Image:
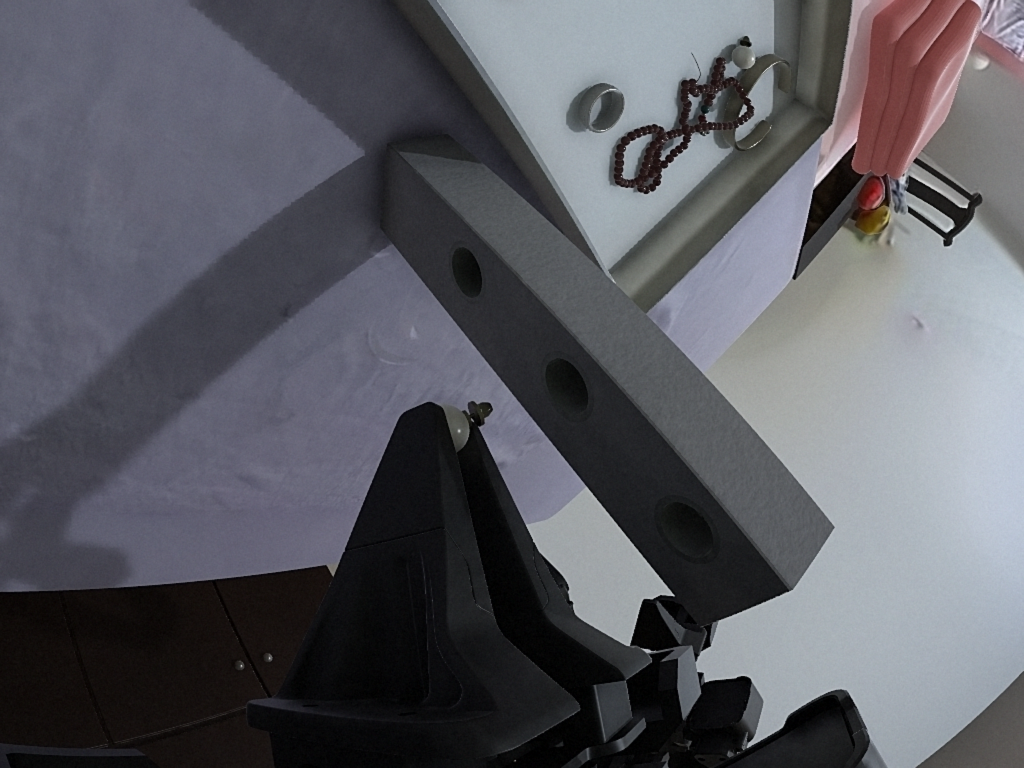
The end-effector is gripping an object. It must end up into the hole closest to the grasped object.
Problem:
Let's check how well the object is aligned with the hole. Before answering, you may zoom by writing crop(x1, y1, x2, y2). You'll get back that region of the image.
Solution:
crop(410, 260, 610, 460)
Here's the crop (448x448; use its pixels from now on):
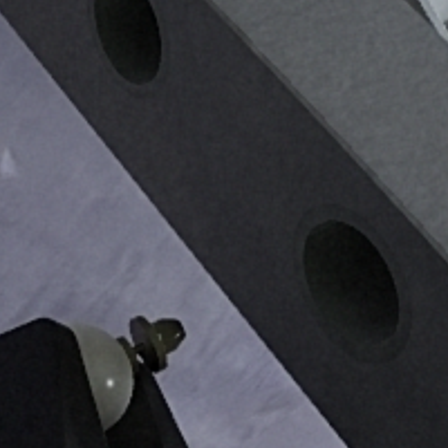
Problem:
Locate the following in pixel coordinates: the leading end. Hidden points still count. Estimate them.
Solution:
(181, 327)
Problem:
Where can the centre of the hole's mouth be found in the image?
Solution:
(349, 285)
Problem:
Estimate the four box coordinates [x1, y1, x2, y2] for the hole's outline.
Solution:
[303, 219, 399, 348]
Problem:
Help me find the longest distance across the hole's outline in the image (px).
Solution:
138 px
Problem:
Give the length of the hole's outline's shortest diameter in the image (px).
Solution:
80 px
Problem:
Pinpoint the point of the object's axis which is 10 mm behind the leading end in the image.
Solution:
(105, 365)
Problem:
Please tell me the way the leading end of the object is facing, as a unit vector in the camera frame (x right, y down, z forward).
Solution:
[0.83, -0.40, 0.38]
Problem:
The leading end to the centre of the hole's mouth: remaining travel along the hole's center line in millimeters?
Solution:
13 mm
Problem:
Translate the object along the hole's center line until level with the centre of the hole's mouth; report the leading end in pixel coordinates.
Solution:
(270, 284)
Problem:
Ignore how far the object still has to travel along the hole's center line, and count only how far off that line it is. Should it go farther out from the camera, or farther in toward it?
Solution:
Farther in toward the camera, 14 mm.
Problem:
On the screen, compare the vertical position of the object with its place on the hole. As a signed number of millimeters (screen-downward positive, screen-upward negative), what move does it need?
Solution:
+4 mm
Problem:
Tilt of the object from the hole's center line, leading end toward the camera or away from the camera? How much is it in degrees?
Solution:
toward, 8 degrees
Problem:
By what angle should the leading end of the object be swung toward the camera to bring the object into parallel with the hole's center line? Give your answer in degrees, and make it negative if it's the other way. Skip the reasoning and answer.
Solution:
-8
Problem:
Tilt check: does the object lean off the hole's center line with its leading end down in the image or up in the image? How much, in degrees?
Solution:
0 degrees
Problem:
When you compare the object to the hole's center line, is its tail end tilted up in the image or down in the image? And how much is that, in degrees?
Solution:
0 degrees
